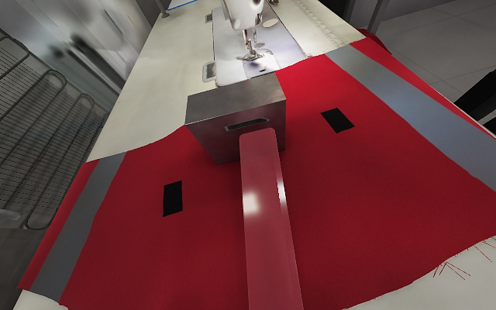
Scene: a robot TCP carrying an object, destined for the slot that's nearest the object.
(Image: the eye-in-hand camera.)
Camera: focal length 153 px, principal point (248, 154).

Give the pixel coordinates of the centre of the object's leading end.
(256, 131)

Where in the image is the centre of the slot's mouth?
(246, 123)

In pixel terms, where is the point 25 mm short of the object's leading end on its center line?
(258, 155)

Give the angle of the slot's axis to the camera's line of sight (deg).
46.2

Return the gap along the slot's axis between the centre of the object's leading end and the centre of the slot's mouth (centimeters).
0.72

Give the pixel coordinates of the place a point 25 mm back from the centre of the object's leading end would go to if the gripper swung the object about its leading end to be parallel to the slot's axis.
(261, 153)

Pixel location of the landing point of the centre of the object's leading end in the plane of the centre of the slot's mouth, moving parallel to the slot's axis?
(255, 125)

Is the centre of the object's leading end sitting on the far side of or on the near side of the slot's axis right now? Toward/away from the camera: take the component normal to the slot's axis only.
Far side

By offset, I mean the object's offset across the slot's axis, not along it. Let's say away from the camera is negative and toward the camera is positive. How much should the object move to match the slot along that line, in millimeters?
+5.1 mm

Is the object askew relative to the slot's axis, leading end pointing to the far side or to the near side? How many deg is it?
10.2° to the near side

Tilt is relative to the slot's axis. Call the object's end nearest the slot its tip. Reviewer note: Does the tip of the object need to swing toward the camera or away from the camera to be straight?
The tip needs to swing 10.2° away from the camera.

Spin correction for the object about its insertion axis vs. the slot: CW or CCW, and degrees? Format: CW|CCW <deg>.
CW 9.1

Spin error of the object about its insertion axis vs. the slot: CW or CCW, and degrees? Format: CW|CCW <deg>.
CCW 9.1

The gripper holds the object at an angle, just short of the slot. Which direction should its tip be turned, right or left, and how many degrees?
Left, 5.2 degrees

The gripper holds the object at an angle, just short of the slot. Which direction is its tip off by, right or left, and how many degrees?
Right, 5.2 degrees
